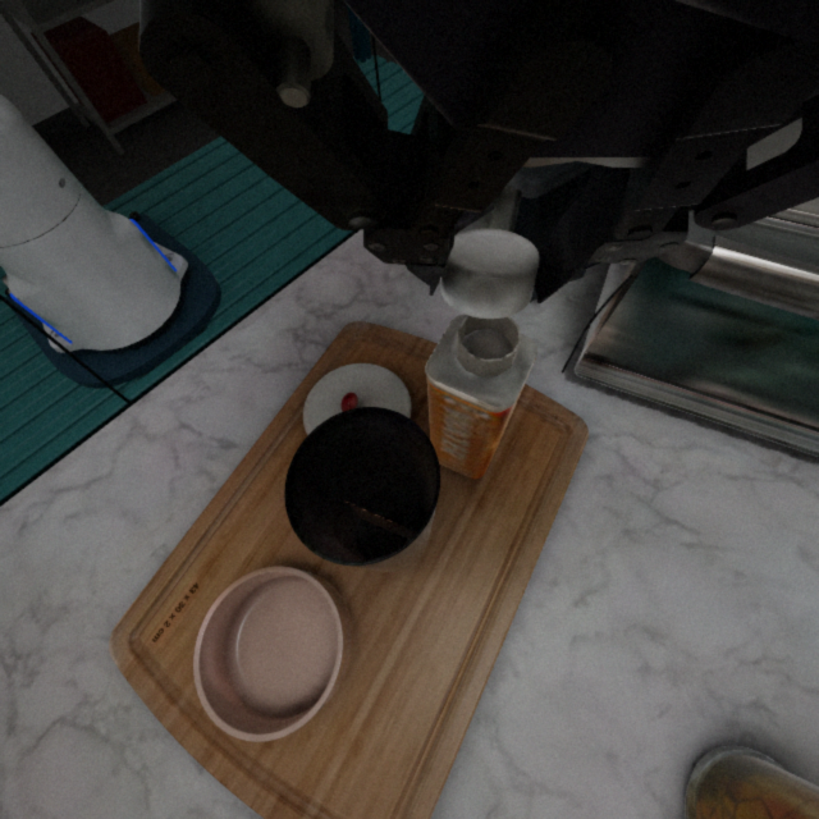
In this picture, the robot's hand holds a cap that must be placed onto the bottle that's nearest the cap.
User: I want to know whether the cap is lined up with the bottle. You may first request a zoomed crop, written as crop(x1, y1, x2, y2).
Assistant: crop(390, 230, 590, 430)
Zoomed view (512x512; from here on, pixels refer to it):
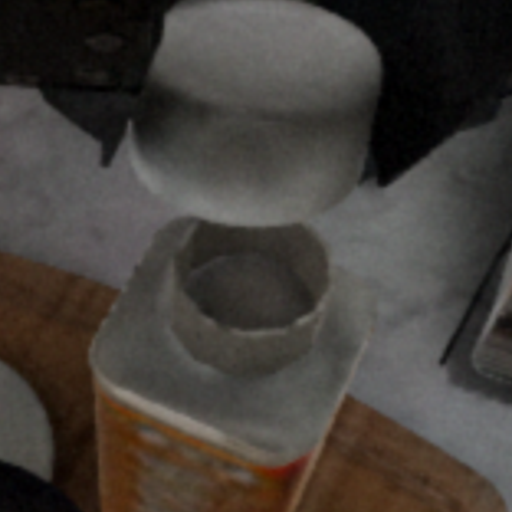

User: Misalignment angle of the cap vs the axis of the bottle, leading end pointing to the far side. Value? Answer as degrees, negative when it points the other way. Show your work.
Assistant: Leading end at [243, 158]
20 mm back along its center line: [260, 55]
If it were straight, that would be at [257, 74]
The difference has a component of 22.1 px to the far side
At about 4.45 px/mm, that's 22.1 / 4.45 = 5.0 mm
Its tail end leans asin(5.0 / 20) = 14° that way, so its leading end points to the near side
Final answer: -14

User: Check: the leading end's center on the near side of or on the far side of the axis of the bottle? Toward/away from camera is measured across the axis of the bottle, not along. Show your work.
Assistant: Leading end at [243, 158], bottle at [253, 268]
Gap along the axis ≈ 46.1 mm
Pushed straight on, it lands at [220, 302]
Its miss has a component of 38.7 px to the near side
Scale that way ≈ 3.69 px/mm
Offset = 38.7 / 3.69 = 10.5 mm
Final answer: near side

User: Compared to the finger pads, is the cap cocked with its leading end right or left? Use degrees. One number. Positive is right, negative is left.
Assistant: 0

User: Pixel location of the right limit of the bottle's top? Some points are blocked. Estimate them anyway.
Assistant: [336, 280]

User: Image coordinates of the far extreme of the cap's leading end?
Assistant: [256, 97]

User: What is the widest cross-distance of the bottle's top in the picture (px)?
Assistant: 165

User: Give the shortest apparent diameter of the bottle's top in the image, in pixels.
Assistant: 132

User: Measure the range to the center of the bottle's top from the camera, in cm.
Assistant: 24.2 cm

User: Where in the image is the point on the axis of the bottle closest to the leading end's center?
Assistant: [283, 119]

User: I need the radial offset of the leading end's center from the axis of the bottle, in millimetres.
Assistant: 12.0
